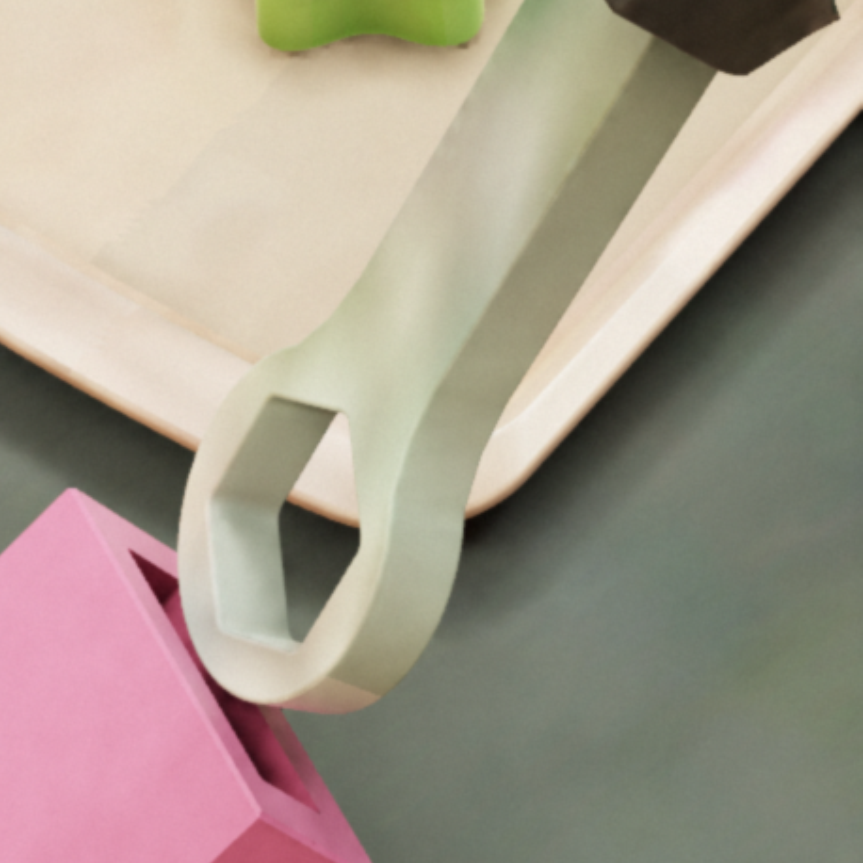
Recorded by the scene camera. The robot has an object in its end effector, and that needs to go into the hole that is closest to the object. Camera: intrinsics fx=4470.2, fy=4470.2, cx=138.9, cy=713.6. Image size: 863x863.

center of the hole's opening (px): (221, 678)
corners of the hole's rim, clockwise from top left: (126, 546), (184, 583), (321, 814), (261, 779)
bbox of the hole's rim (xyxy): [126, 546, 321, 814]
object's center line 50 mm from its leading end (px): (468, 285)
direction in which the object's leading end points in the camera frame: [-0.45, 0.74, 0.50]
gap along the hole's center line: 2.0 mm
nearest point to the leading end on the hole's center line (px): (235, 665)
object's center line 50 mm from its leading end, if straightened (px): (582, 332)
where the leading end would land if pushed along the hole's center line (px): (221, 677)
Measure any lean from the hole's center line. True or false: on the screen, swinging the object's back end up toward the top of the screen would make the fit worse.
True
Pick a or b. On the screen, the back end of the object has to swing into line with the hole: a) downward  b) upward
a
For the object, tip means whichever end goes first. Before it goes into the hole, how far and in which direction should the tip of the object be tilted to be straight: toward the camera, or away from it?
15.5° toward the camera
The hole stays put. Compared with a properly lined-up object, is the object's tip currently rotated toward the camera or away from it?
The tip is rotated 15.5° away from the camera.
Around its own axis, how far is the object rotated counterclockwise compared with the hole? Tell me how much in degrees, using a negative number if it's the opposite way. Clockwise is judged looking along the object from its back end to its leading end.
-0.2
